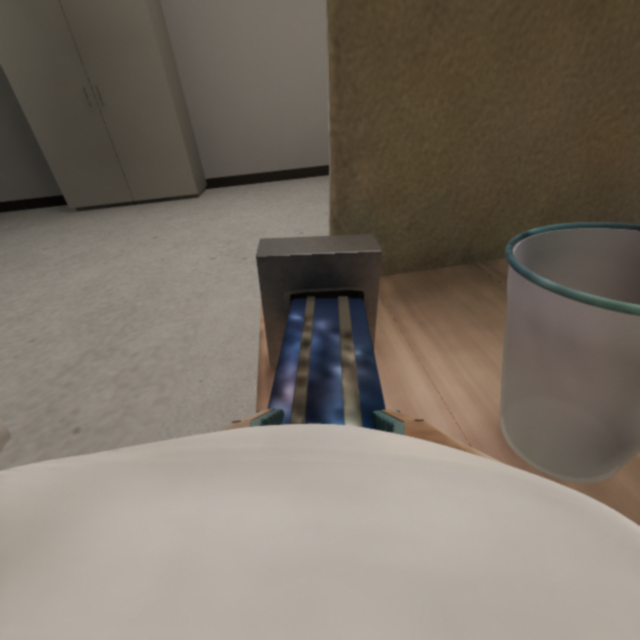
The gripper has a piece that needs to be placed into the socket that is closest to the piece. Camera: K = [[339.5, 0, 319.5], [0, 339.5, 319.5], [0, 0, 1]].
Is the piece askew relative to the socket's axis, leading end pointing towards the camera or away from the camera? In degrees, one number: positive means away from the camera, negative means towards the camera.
4
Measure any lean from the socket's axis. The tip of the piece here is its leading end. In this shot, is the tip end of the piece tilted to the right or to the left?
It's tilted to the right.
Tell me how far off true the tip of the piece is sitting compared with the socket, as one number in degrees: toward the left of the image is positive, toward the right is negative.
-5°
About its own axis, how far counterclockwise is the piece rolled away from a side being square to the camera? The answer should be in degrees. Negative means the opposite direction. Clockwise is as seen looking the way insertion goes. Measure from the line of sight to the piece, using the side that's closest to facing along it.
1
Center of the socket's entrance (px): [327, 311]
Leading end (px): [327, 314]
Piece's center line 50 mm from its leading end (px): [327, 349]
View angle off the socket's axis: 31 deg
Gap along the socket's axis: 4.7 mm
